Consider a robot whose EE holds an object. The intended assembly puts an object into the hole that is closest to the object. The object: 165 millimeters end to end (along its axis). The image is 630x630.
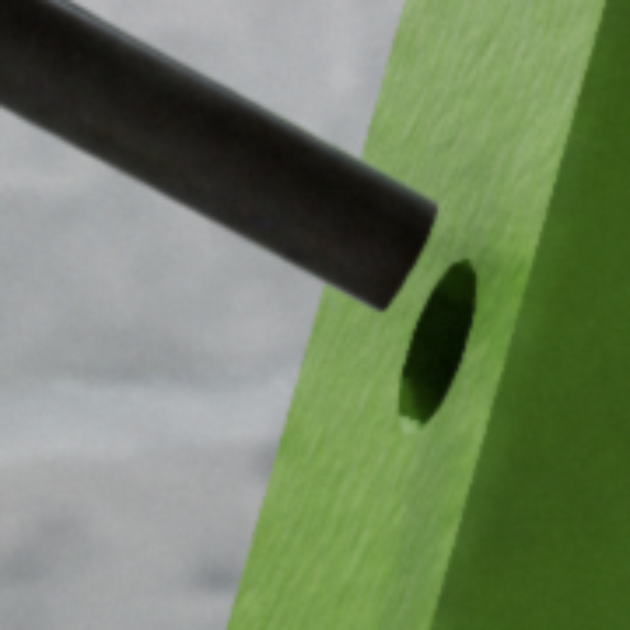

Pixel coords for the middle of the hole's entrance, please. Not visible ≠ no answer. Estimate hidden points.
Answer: [436, 346]
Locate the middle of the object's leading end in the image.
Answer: [409, 258]
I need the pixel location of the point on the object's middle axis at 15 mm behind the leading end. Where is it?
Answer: [164, 124]
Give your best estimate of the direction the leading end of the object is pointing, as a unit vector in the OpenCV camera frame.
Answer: [0.86, 0.44, 0.26]
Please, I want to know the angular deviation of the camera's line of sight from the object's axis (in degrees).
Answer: 83
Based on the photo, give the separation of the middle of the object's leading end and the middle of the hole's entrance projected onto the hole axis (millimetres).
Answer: 3.5
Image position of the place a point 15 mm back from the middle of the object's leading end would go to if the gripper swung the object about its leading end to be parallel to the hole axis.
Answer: [153, 165]
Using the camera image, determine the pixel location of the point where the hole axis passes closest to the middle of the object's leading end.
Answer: [379, 326]
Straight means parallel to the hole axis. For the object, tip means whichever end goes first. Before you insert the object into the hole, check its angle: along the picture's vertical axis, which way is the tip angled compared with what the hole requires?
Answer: Down
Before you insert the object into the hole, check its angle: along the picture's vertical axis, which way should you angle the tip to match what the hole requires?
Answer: Up
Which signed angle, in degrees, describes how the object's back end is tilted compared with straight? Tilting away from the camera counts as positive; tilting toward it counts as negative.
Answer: +9°
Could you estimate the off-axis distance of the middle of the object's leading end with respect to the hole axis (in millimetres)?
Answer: 4.3
